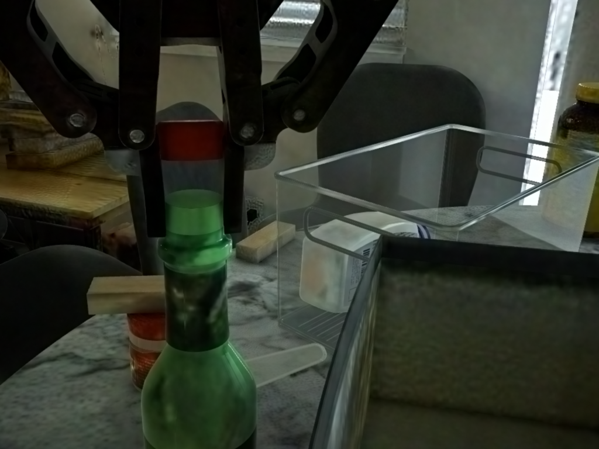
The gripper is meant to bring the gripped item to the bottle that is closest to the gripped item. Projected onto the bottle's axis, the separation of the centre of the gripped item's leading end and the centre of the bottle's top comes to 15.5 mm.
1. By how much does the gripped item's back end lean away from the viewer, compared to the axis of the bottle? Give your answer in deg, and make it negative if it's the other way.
11
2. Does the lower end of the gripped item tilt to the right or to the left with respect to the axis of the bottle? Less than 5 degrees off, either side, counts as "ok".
ok
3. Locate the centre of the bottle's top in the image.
(193, 198)
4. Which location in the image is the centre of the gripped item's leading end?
(192, 158)
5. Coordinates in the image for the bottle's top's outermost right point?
(223, 197)
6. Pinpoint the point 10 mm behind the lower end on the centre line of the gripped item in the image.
(190, 130)
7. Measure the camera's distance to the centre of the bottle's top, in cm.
24.4 cm
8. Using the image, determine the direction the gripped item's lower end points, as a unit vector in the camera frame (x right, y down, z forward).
[0.01, 0.98, 0.18]
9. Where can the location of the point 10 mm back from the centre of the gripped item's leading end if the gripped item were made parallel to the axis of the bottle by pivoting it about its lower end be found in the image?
(191, 131)
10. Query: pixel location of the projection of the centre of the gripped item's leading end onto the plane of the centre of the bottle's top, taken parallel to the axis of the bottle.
(193, 198)
